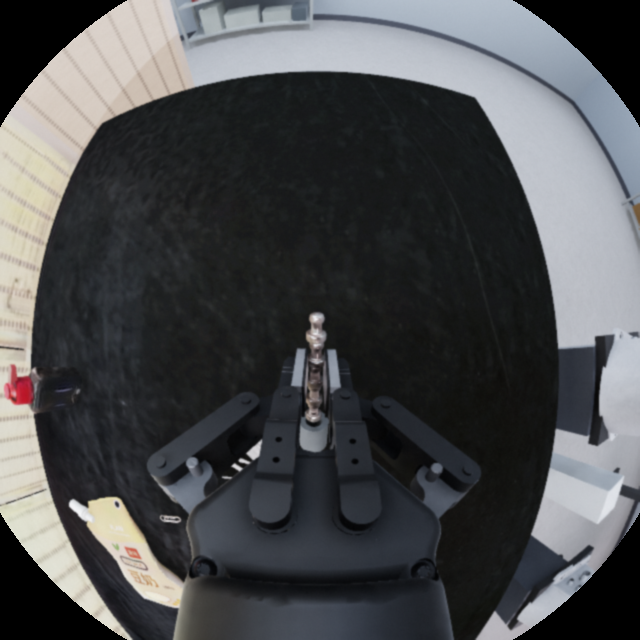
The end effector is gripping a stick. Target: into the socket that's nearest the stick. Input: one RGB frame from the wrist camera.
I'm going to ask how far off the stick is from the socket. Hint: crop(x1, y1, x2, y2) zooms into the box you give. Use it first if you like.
crop(260, 360, 360, 460)
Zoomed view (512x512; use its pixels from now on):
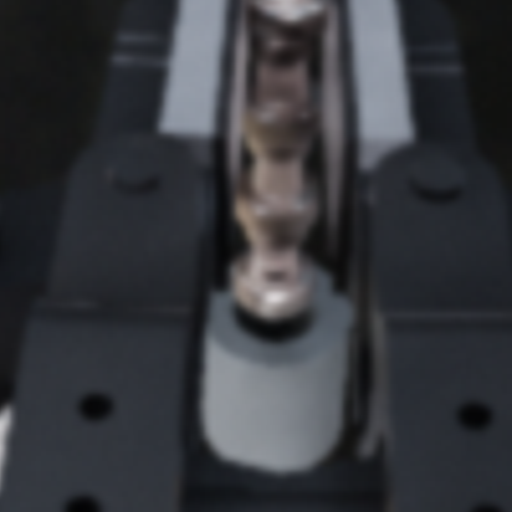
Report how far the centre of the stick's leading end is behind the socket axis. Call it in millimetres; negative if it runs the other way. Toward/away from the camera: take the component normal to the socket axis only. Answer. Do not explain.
-1.7
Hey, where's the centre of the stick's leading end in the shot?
(273,293)
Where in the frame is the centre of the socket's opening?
(275,310)
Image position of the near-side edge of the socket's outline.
(274,342)
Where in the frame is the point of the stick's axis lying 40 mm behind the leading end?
(281,72)
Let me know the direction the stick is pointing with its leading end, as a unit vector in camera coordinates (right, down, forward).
[-0.04, 0.90, 0.43]
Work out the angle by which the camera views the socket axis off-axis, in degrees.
41°
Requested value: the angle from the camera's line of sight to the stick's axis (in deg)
43°
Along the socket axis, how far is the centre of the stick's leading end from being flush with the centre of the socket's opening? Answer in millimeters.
5.7 mm
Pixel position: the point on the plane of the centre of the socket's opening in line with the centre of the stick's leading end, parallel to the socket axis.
(273,318)
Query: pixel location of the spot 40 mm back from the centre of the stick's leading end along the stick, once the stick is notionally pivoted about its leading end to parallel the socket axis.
(279,76)
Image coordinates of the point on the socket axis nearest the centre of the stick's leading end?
(276,284)
